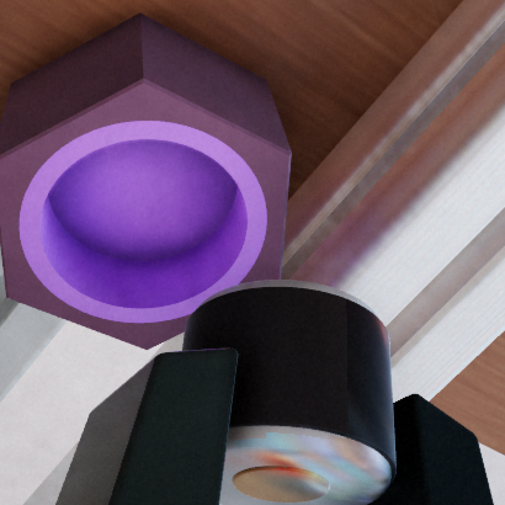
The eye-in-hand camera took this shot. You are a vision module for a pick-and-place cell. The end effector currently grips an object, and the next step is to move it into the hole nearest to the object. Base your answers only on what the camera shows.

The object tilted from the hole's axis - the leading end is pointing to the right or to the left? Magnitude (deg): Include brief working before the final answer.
Leading end at (286, 326)
20 mm back along its center line: (282, 451)
If it were straight, that would be at (310, 424)
The difference has a component of 30.1 px to the left
At about 7.01 px/mm, that's 30.1 / 7.01 = 4.3 mm
Its tail end leans asin(4.3 / 20) = 12° that way, so its leading end points to the right
Answer: Right, 12°
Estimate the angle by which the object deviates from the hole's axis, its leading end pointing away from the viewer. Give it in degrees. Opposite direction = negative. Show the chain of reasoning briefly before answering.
If it were straight, the object would be seen about 43° from end-on
It's seen about 62° from end-on
Its tail end leans 62 - 43 = 19° away from the viewer, so its leading end points toward the viewer
Answer: -19
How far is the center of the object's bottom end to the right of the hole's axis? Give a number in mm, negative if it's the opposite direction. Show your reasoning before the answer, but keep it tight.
Leading end at (286, 326), hole at (145, 228)
Gap along the axis ≈ 27.2 mm
Pushed straight in, it lands at (262, 227)
Its miss has a component of 115.8 px to the right
Scale that way ≈ 5.36 px/mm
Offset = 115.8 / 5.36 = 21.6 mm
Answer: +21.6
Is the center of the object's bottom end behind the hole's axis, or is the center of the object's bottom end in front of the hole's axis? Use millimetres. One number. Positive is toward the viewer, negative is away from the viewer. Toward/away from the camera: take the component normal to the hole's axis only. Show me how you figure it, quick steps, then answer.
Leading end at (286, 326), hole at (145, 228)
Gap along the axis ≈ 27.2 mm
Pushed straight in, it lands at (262, 227)
Its miss has a component of 15.7 px away from the viewer
Scale that way ≈ 4.36 px/mm
Offset = 15.7 / 4.36 = 3.6 mm
Answer: -3.6
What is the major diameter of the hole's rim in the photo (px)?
207 px
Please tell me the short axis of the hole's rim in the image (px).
168 px
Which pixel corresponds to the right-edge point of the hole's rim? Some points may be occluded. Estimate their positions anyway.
(247, 213)
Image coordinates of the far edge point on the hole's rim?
(160, 307)
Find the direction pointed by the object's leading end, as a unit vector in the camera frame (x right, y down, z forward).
[0.07, -0.74, 0.66]
